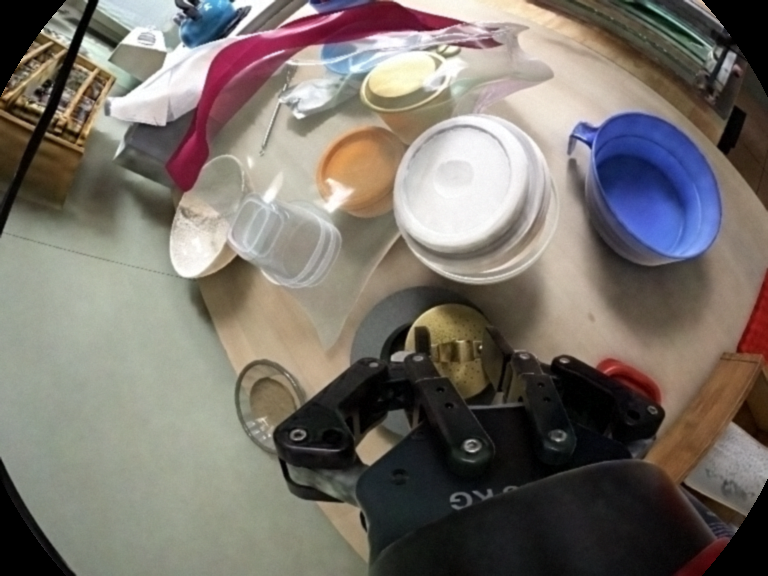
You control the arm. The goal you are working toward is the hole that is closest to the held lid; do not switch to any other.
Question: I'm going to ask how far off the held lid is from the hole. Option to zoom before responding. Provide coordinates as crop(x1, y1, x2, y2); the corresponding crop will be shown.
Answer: crop(370, 220, 640, 490)
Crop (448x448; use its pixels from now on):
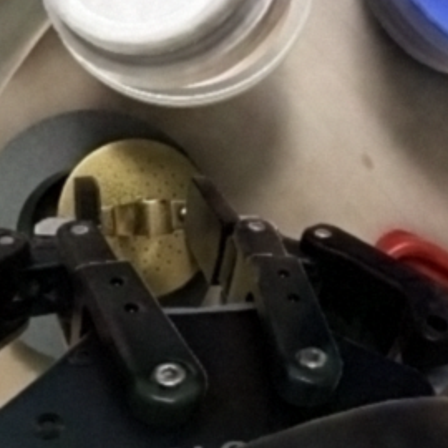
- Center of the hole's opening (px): (84, 240)
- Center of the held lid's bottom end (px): (137, 219)
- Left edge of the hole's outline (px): (15, 238)
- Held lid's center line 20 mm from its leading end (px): (149, 214)
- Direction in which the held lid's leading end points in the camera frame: [0.04, 0.30, 0.95]
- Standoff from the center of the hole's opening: 16 mm
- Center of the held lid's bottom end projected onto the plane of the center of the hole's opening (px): (143, 217)
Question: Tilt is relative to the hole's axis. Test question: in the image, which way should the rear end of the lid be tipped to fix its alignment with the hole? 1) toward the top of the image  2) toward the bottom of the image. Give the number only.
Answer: 2
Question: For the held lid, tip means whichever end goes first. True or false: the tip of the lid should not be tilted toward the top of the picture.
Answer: False
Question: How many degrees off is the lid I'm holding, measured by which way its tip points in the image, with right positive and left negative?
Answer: -19°
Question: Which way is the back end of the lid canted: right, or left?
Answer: It's canted right.
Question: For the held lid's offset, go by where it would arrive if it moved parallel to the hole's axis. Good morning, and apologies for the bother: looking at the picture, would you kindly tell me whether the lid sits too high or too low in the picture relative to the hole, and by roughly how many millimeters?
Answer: Too high, by 10 mm
